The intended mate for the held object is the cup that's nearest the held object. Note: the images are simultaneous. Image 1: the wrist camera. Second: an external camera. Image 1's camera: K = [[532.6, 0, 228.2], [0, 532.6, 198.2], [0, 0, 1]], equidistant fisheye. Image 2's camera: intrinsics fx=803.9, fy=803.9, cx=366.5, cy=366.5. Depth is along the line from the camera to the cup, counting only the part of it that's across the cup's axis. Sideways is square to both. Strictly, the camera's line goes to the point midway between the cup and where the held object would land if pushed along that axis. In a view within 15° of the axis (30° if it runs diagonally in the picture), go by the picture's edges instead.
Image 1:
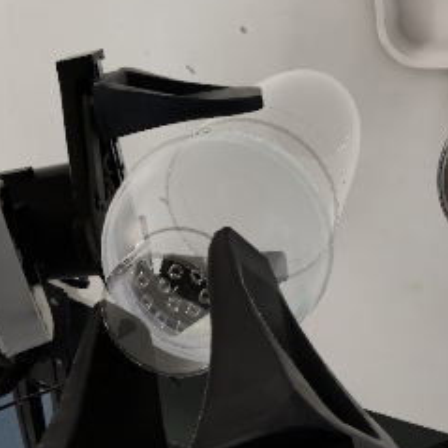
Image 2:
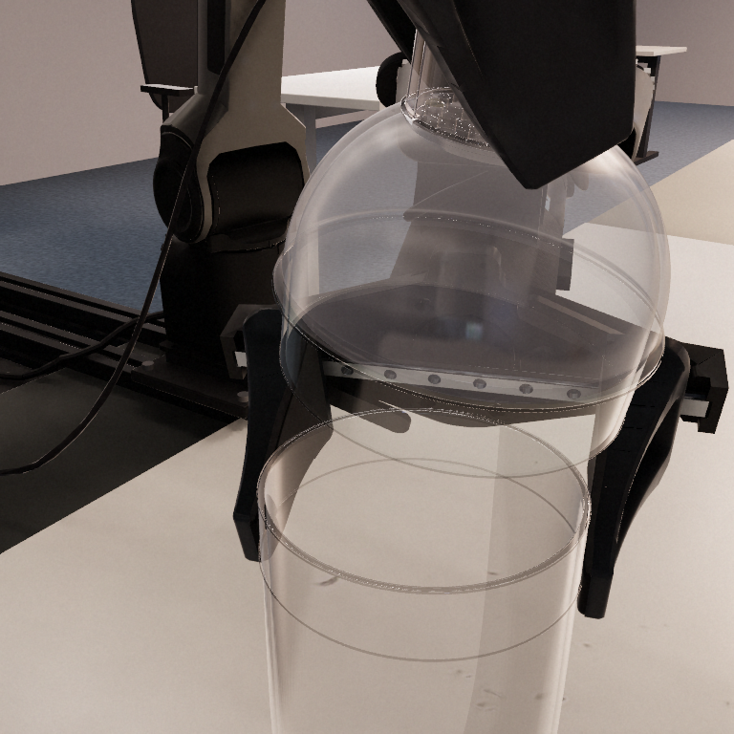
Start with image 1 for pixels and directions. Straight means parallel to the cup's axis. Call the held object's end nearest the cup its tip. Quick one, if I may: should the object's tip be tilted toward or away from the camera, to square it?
Toward
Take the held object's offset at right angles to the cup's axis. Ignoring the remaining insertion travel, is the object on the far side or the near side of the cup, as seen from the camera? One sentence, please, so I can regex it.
It is on the near side.
